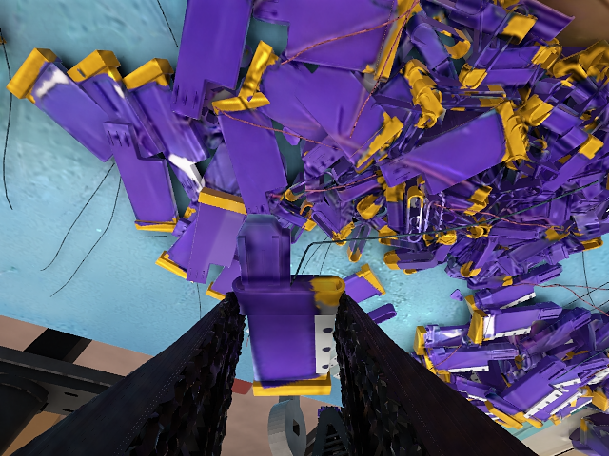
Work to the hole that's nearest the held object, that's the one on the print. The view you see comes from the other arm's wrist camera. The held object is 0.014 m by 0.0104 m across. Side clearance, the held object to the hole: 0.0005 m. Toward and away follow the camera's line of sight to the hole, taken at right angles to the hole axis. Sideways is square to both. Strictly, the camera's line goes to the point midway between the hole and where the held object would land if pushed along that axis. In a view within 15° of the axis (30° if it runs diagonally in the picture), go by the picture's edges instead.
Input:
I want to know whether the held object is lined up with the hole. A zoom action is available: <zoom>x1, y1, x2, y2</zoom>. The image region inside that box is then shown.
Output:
<zoom>260, 356, 360, 456</zoom>
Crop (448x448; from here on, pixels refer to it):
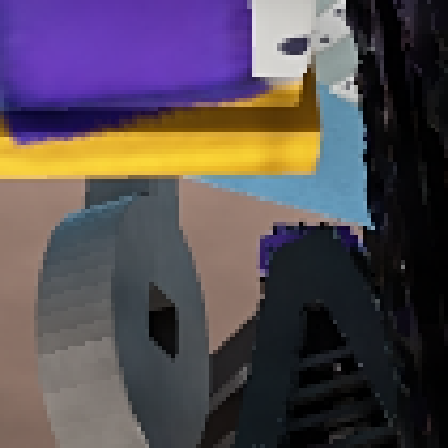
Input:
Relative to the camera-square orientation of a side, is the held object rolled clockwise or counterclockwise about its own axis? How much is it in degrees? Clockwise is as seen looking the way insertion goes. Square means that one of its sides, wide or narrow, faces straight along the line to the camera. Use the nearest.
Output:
clockwise, 19 degrees
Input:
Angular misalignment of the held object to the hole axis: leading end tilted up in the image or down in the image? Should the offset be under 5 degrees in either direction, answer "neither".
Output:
up
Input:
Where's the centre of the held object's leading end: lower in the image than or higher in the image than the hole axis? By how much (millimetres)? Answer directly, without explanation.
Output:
higher, 6 mm
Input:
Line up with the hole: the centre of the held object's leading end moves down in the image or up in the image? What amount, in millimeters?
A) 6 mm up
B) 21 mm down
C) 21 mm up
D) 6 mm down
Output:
D
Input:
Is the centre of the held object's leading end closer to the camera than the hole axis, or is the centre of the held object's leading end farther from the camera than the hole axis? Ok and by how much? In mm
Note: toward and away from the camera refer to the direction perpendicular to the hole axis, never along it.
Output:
Can't tell exactly from this view: probably between 1 mm closer and 9 mm farther. A closer look or another angle would help.
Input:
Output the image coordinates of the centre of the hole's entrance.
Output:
(163, 321)
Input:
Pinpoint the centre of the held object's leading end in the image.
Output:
(263, 259)
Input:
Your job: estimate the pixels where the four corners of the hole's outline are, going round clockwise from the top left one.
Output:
(149, 279), (178, 307), (177, 364), (147, 336)
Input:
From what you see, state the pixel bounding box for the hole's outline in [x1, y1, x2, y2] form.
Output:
[147, 279, 178, 364]
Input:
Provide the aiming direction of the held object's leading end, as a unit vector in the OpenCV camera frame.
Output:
[-0.95, 0.16, 0.26]
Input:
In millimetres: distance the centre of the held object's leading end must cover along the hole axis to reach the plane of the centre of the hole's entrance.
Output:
26 mm
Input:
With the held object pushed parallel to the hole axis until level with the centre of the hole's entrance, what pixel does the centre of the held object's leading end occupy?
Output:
(164, 285)
